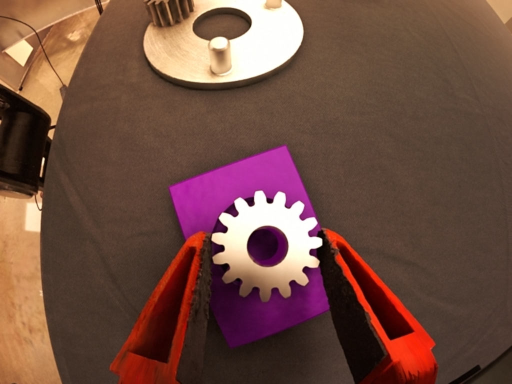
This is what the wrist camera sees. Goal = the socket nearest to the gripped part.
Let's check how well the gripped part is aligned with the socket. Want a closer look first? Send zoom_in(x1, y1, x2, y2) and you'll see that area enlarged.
zoom_in(180, 140, 360, 320)
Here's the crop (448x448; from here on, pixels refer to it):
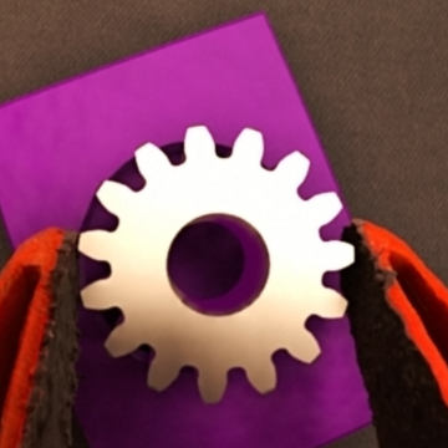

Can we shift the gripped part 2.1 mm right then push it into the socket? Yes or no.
No. That move goes the wrong way. Move the gripped part 2.1 mm left. Then guide it straight in.

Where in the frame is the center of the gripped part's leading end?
[205, 260]

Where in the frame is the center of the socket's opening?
[193, 257]

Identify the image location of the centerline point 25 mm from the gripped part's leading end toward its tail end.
[218, 264]

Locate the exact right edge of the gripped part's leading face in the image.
[314, 258]

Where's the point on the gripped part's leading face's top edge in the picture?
[205, 150]

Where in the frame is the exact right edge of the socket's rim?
[309, 255]

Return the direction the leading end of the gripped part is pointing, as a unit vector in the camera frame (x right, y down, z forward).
[-0.05, 0.20, 0.98]

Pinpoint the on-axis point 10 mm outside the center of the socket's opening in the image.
[196, 258]

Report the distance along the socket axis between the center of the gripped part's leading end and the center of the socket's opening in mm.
Unclear when looking along the axis: probably 0 to 8 mm. A side view would settle it.

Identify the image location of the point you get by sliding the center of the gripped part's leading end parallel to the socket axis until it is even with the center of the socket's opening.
[204, 260]

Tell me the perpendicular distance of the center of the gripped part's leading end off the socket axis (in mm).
2.2 mm
